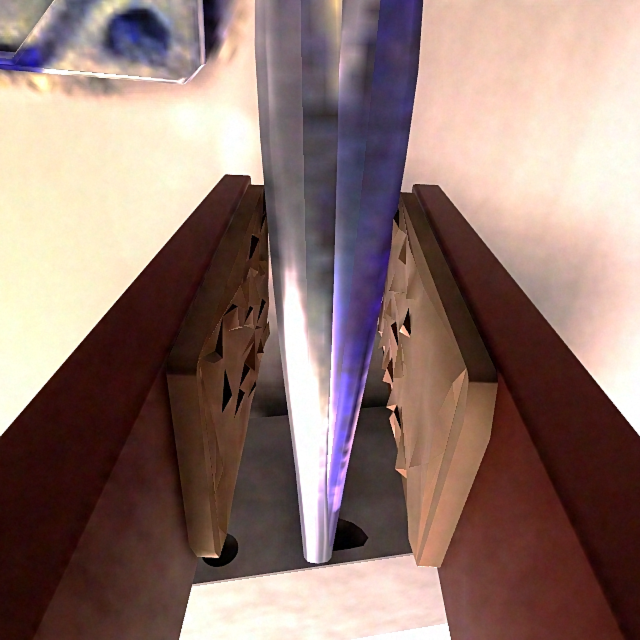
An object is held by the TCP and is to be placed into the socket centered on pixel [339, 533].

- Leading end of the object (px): (317, 556)
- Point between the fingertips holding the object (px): (327, 262)
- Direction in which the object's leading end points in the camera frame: [-0.02, 0.84, 0.54]
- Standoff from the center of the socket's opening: 7 mm
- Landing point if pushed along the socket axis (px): (316, 574)
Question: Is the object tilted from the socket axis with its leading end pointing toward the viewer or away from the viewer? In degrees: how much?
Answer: 1° away
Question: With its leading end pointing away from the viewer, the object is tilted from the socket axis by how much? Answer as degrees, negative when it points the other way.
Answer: 1
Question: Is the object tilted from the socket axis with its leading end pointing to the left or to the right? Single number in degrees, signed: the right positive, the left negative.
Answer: 1
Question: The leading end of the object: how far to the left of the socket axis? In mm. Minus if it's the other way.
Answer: 5
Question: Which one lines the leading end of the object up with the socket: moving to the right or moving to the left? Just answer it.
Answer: Right
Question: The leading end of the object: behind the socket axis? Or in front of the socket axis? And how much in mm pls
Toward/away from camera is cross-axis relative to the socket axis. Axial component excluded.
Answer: 11 mm in front
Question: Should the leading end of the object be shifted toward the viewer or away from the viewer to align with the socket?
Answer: Away
